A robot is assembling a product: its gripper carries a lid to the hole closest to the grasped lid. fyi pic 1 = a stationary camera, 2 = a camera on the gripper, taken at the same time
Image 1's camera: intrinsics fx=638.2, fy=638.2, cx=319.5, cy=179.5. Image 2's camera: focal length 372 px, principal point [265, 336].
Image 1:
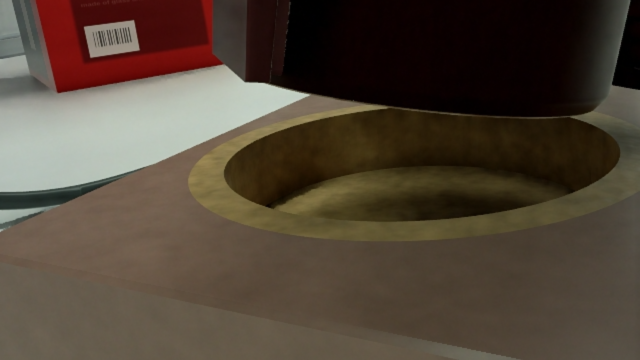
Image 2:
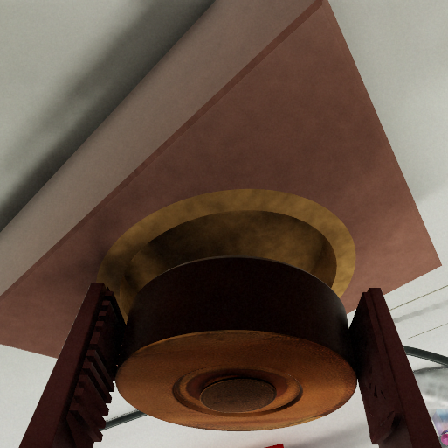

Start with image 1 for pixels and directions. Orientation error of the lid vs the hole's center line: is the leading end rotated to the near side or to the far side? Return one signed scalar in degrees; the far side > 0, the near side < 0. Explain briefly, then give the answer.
If it were straight, the lid would be seen about 79° from end-on
It's seen about 83° from end-on
Its rear end leans 83 - 79 = 4° to the far side, so its leading end points to the near side
Final answer: -4
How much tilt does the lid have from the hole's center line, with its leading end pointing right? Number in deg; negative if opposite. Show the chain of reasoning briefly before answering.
Leading end at [409, 82]
10 mm back along its center line: [415, 36]
If it were straight, that would be at [407, 36]
The difference has a component of 8.7 px right
At about 4.72 px/mm, that's 8.7 / 4.72 = 1.8 mm
Its rear end leans asin(1.8 / 10) = 10° that way, so its leading end points left
Final answer: -10
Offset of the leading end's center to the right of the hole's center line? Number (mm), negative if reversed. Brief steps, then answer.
Leading end at [409, 82], hole at [412, 147]
Gap along the axis ≈ 14.9 mm
Pushed straight in, it lands at [413, 148]
Its miss has a component of 0.8 px right
Scale that way ≈ 4.46 px/mm
Offset = 0.8 / 4.46 = 0.2 mm
Final answer: 0.2
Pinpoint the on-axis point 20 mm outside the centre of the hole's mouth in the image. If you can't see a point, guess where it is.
[407, 59]
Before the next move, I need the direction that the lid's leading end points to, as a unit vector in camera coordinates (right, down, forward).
[-0.09, 0.96, 0.28]
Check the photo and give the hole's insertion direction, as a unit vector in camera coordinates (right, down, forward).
[0.10, 0.94, 0.32]
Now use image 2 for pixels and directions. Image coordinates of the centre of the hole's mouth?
[233, 295]
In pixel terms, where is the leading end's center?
[240, 325]
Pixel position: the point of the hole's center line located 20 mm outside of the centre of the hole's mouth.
[242, 337]
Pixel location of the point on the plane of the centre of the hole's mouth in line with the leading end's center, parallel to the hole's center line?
[233, 294]
